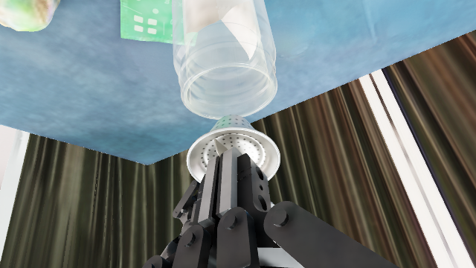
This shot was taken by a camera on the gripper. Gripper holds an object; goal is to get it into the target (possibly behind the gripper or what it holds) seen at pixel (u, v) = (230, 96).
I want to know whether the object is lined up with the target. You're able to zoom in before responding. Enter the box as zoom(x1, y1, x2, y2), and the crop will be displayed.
zoom(140, 20, 310, 190)
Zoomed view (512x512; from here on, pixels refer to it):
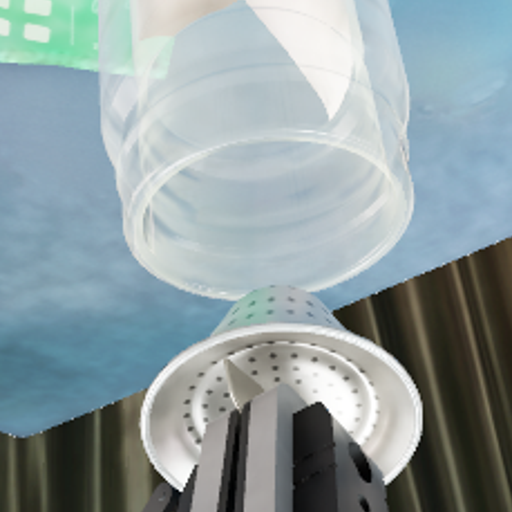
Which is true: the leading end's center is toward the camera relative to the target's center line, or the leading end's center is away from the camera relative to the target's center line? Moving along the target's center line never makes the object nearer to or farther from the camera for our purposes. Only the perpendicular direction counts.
away
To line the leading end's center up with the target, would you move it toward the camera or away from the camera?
toward
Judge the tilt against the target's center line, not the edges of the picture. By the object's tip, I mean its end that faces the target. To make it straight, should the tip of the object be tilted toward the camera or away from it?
The tip should be tilted 22° toward the camera.
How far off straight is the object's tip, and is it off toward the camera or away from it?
22°, away from the camera
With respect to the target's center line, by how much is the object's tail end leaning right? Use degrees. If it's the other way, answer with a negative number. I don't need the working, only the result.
-3
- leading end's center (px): (278, 327)
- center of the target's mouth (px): (271, 229)
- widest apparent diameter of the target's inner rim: 257 px
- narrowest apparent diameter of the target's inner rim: 150 px
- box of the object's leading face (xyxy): [223, 282, 334, 368]
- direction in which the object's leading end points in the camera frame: [-0.04, -0.66, 0.75]
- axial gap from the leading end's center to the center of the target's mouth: 17 mm
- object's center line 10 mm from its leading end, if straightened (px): (284, 375)
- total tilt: 23°
